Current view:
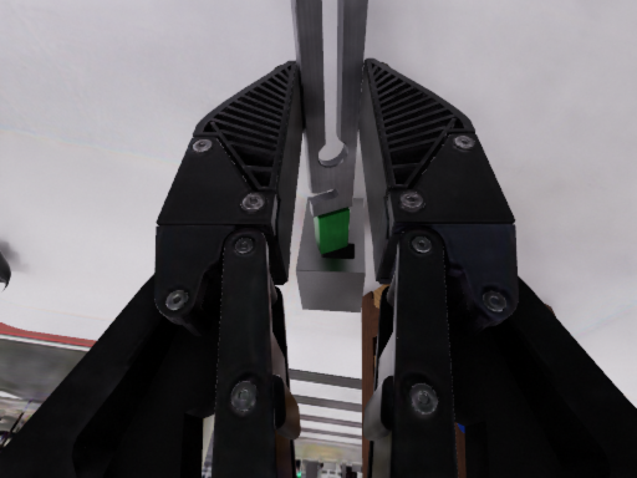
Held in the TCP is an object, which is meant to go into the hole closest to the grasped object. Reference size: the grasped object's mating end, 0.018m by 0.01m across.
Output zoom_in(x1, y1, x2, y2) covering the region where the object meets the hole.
zoom_in(270, 130, 420, 280)
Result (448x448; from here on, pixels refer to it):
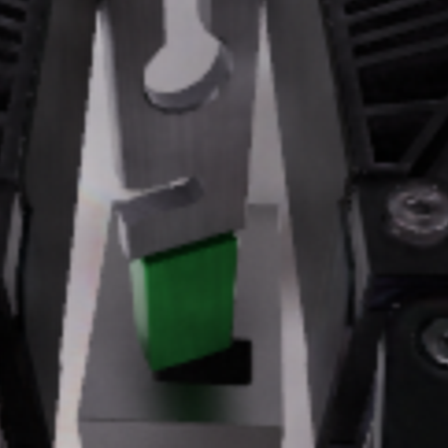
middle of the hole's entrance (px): [203, 360]
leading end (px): [183, 342]
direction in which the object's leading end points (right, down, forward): [0.04, 0.57, 0.82]
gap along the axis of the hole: 4 mm
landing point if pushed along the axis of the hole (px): [184, 354]
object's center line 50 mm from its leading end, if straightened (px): [180, 149]

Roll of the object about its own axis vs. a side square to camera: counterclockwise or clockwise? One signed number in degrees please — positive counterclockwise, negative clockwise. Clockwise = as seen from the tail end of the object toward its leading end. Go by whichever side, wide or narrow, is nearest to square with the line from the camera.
20.0

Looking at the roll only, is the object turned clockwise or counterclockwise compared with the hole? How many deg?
counterclockwise, 23.6°

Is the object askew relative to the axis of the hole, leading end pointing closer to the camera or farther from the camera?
farther

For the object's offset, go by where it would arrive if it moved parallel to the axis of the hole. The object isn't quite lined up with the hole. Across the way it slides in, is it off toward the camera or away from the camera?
away

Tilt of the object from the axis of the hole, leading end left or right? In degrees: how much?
left, 0.4°

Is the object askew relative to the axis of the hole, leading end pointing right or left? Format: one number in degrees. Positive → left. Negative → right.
0.4
